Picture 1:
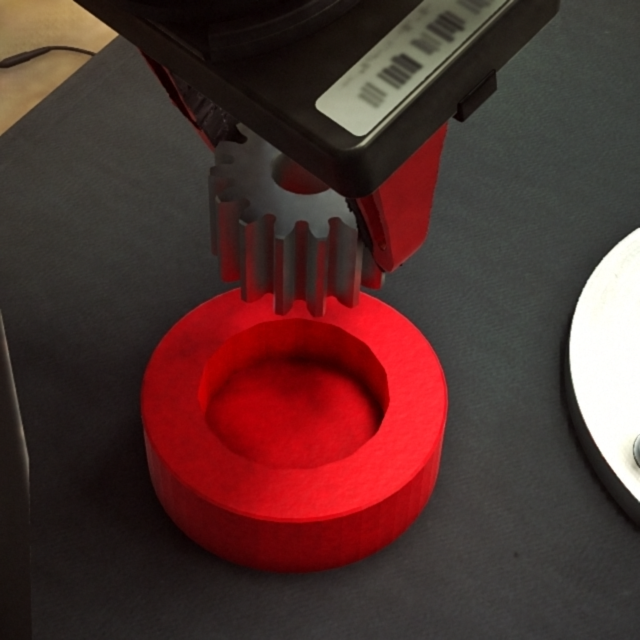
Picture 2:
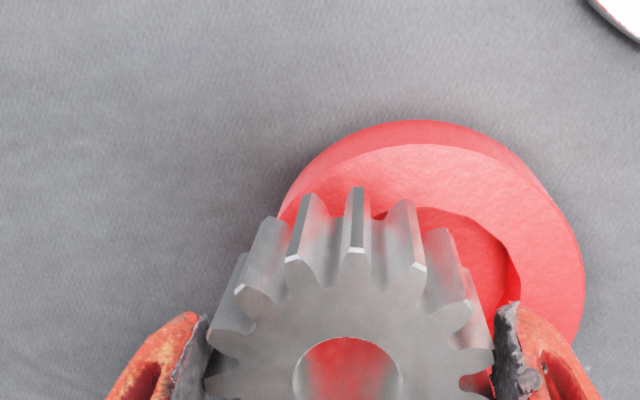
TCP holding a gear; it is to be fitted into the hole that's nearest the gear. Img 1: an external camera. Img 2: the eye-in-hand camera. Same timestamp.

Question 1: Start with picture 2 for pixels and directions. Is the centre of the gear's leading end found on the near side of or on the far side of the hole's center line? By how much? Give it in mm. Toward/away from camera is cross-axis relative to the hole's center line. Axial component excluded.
Near side, 15.9 mm
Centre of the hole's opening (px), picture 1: (294, 390)
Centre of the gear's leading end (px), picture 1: (303, 249)
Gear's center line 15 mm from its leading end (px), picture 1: (304, 203)
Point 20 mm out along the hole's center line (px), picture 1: (294, 336)
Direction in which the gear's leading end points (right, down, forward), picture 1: [-0.03, 0.65, 0.76]
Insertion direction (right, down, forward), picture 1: [-0.02, 0.66, 0.75]
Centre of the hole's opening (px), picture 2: (417, 301)
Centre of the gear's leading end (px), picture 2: (351, 297)
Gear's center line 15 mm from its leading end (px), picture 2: (349, 344)
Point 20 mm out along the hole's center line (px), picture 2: (423, 351)
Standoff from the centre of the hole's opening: 27.0 mm
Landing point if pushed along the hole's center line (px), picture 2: (356, 237)
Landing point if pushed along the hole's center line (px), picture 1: (302, 325)
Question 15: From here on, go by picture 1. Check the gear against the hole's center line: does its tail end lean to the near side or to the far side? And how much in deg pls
Near side, 0.7°
